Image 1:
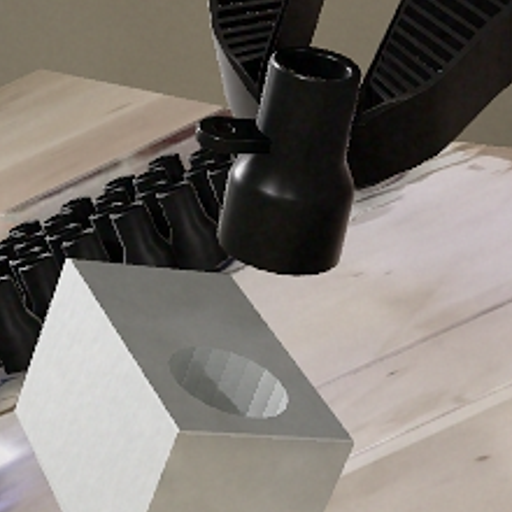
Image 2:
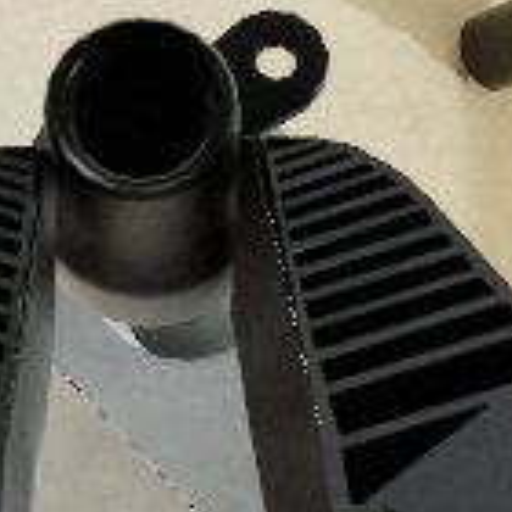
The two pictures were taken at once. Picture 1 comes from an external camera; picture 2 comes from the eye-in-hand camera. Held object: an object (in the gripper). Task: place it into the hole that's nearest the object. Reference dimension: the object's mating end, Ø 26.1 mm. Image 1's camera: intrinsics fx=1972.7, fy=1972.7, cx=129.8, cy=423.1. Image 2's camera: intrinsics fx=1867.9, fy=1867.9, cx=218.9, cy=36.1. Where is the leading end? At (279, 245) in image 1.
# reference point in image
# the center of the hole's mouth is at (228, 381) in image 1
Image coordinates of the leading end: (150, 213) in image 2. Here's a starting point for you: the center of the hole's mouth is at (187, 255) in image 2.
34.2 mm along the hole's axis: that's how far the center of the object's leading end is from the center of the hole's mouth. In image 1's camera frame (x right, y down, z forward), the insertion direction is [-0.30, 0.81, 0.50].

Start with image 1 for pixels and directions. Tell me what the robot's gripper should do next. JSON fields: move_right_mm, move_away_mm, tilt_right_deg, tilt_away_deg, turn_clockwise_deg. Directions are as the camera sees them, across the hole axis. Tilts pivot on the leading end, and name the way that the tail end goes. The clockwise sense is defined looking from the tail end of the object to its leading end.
{"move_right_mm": 0.7, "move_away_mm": -0.3, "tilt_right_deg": 9, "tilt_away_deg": 3, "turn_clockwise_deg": 0}
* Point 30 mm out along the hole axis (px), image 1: (275, 264)
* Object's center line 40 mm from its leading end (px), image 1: (315, 68)
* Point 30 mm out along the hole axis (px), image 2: (149, 218)
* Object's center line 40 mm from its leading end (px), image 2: (140, 109)
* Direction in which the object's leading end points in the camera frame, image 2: [-0.01, 0.34, 0.94]
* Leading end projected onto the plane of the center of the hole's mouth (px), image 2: (193, 256)
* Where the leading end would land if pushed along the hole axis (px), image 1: (225, 379)

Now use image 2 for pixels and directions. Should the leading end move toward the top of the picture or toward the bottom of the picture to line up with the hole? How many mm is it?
Up, 0.1 mm

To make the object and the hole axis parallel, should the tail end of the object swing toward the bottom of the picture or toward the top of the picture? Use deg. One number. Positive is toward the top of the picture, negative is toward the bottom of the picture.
-5

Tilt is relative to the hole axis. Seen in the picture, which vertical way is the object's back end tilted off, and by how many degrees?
Up, 5°
